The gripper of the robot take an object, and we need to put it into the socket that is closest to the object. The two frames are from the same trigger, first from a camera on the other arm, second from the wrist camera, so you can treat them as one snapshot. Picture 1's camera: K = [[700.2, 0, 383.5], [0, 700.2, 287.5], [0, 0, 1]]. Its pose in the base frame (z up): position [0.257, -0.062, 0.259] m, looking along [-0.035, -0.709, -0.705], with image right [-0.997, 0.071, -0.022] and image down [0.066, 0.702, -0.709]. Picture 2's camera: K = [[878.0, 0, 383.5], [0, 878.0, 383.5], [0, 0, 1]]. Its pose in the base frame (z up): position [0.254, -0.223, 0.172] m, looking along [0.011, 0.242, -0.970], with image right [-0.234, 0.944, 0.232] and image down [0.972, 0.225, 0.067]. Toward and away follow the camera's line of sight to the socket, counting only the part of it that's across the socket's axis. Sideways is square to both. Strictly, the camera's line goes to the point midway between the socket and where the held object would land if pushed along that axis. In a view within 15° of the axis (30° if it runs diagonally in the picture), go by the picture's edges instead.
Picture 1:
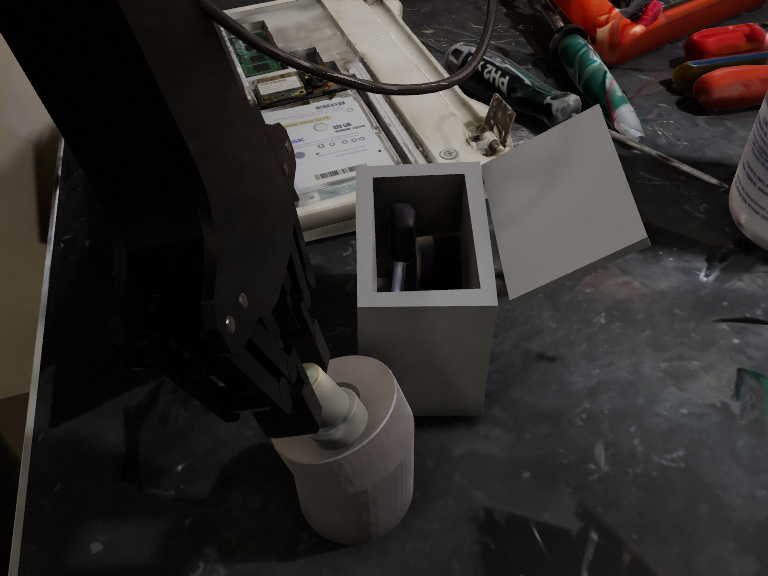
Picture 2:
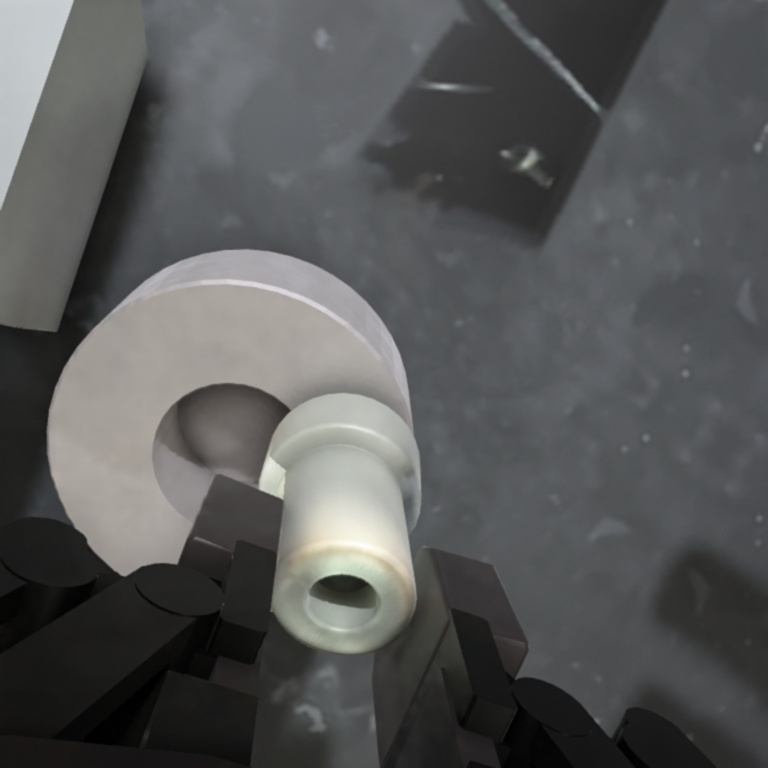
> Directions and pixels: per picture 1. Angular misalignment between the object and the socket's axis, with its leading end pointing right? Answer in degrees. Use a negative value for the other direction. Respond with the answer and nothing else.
3
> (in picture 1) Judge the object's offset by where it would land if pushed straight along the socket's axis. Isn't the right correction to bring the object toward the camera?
No
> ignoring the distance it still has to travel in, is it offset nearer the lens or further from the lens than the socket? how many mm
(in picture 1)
nearer the lens, 15 mm
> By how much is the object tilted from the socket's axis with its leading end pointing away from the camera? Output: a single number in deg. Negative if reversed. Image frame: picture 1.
-2
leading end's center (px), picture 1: (340, 426)
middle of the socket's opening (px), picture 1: (331, 405)
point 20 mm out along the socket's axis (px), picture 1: (308, 367)
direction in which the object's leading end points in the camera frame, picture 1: [0.40, 0.73, 0.55]
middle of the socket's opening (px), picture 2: (231, 460)
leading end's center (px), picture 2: (343, 463)
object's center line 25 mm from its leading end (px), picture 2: (329, 576)
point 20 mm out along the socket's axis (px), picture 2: (205, 535)
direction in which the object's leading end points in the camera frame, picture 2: [0.02, -0.39, 0.92]
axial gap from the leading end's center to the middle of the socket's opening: 3 mm
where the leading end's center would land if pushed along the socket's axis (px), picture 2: (344, 454)
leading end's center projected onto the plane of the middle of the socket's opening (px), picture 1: (344, 431)
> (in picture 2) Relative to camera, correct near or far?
Far
